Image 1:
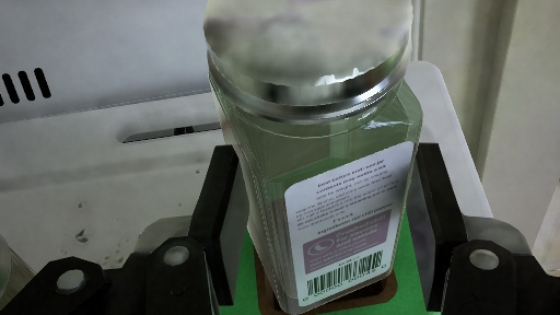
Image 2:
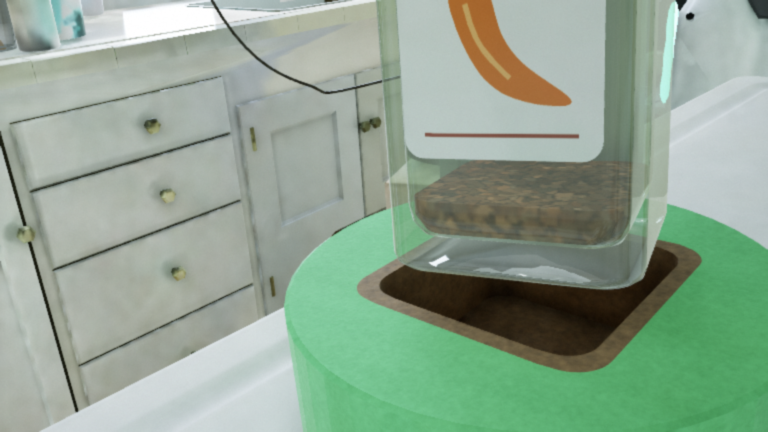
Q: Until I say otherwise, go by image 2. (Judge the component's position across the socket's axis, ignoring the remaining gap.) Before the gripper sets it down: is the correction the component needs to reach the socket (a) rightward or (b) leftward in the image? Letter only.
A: b
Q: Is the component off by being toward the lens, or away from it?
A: Away from the lens, 1 mm.
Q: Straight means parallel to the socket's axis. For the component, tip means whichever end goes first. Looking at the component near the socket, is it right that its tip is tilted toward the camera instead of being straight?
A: Yes
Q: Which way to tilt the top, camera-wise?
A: Toward the camera.
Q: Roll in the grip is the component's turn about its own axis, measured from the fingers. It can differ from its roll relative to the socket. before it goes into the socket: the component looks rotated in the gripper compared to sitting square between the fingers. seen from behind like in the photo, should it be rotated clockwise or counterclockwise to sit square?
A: clockwise
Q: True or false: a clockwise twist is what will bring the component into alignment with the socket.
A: True
